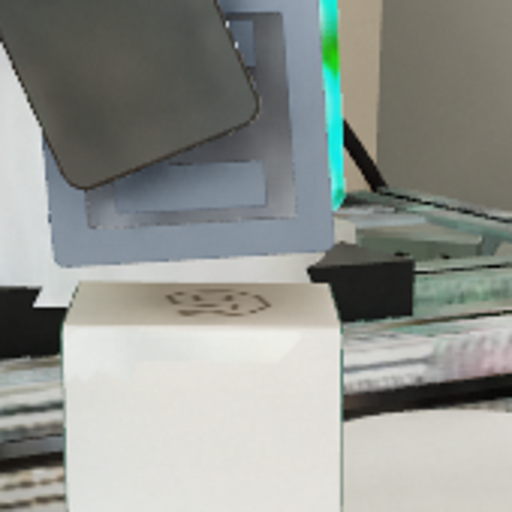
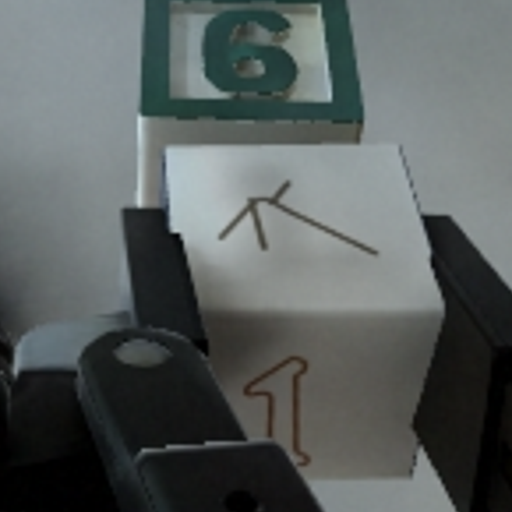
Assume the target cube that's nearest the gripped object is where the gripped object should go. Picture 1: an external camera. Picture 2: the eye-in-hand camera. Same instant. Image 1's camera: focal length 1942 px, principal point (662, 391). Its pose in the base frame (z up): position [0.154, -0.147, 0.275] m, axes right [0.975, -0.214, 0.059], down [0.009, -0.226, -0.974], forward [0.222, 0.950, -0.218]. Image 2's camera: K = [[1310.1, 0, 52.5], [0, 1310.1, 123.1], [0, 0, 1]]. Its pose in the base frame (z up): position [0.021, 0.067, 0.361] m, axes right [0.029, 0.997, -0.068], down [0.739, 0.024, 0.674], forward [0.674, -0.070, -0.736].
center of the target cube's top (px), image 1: (205, 301)
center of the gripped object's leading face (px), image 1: (200, 248)
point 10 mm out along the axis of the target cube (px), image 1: (205, 215)
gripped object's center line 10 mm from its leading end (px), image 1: (193, 162)
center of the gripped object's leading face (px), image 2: (270, 228)
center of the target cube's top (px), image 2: (243, 200)
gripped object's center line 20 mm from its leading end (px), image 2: (292, 337)
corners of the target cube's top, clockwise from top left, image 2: (138, 117), (367, 122), (339, 276), (135, 270)
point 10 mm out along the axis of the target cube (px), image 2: (246, 254)
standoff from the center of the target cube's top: 6 mm
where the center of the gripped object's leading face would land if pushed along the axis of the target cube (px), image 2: (267, 198)
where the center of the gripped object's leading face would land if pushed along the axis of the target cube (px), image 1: (200, 296)
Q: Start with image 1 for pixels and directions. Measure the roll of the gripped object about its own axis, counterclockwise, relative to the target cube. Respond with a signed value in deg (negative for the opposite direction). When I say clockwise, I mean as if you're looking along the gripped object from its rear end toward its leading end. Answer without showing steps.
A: -1
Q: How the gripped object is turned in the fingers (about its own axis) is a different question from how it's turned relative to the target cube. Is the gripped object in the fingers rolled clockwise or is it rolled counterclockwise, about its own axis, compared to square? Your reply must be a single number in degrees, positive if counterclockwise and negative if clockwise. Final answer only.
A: +2
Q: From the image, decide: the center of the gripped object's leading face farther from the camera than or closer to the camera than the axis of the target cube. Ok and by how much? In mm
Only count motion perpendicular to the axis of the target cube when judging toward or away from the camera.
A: 3 mm farther
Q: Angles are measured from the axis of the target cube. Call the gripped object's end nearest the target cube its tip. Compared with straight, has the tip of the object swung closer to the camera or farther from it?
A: closer
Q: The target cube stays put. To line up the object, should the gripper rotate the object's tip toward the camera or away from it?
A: Rotate the tip 4° away from the camera.
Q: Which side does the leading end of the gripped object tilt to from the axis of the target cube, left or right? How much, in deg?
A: 5° right
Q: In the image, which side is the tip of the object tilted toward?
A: Right
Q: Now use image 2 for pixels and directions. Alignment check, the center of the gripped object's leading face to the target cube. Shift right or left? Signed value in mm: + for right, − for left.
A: -3
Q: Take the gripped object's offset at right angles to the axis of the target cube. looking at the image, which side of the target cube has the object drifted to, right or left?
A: right
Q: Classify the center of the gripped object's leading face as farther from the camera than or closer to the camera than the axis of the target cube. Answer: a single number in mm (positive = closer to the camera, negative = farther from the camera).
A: 0
